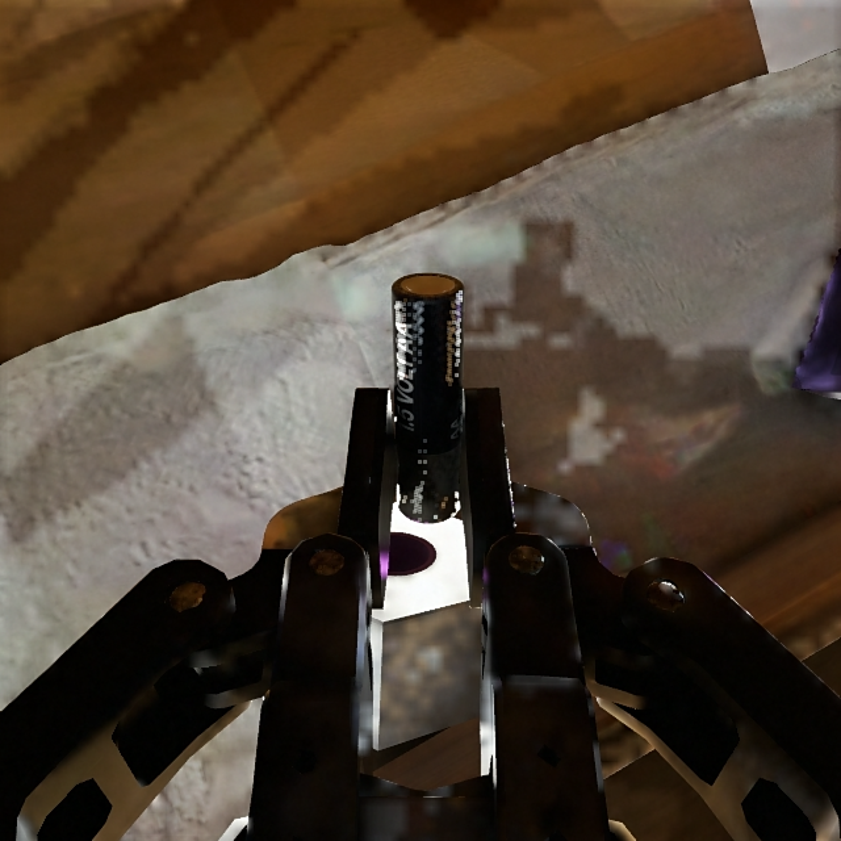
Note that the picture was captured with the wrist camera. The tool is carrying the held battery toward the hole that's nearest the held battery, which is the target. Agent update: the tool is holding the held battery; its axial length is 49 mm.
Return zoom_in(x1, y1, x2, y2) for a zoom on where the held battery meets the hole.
zoom_in(180, 260, 630, 710)
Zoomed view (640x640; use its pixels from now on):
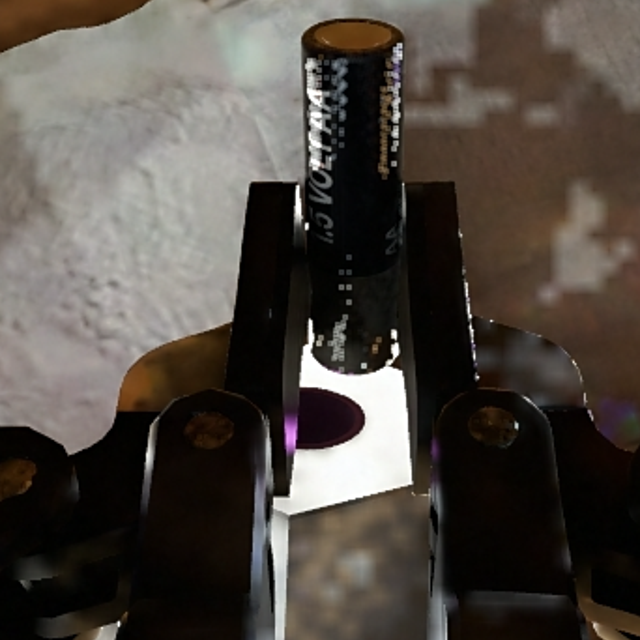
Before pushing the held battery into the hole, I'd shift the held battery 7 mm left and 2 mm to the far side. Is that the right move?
No. Tilt the held battery's back end 11° to the far side, pivoting on its leading end. Then make that move, and push it straight in.
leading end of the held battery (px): (354, 354)
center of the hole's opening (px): (305, 416)
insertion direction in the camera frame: [-0.05, 0.94, 0.33]
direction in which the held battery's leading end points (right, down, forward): [-0.02, 0.87, 0.50]
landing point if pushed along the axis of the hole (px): (350, 424)
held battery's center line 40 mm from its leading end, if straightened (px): (370, 86)
